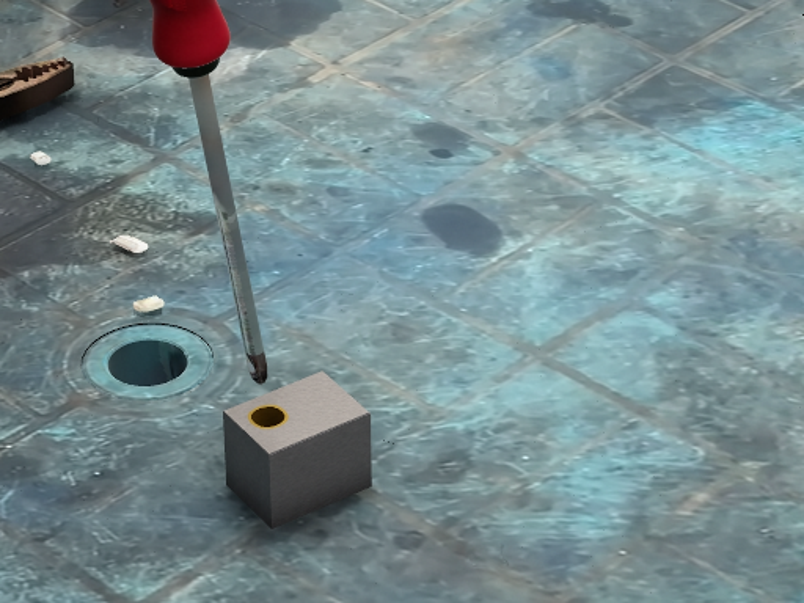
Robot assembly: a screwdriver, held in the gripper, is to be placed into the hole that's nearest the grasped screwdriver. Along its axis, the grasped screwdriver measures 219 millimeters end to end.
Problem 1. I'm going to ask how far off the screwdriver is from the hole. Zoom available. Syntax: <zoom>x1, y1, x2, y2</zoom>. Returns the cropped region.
<zoom>180, 300, 340, 460</zoom>
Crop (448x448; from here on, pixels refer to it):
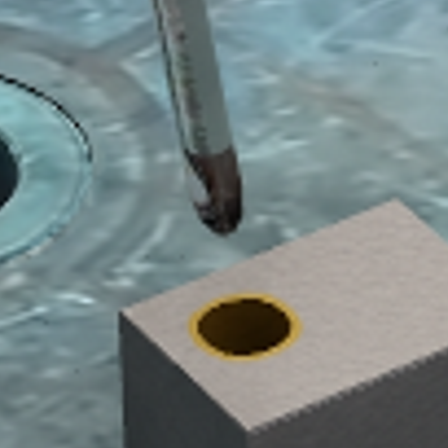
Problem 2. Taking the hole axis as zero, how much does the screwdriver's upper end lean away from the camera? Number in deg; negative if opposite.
-3
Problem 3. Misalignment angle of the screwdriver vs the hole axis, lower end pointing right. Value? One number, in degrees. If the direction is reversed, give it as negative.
7
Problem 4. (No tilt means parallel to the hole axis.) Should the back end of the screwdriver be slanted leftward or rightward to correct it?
It should be slanted rightward.
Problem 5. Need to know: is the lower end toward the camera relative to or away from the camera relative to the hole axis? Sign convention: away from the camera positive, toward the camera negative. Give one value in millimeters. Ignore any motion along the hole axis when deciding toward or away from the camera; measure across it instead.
-3
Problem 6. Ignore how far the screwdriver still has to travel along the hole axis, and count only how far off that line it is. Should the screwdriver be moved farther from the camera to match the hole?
Yes
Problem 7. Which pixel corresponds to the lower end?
[225, 233]
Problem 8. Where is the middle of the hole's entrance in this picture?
[244, 326]
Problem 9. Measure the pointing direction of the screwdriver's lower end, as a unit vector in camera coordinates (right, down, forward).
[0.13, 0.77, 0.62]
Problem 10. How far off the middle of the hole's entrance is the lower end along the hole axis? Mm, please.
15 mm
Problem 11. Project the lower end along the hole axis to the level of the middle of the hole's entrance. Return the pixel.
[229, 341]
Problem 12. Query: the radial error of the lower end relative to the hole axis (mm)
3 mm
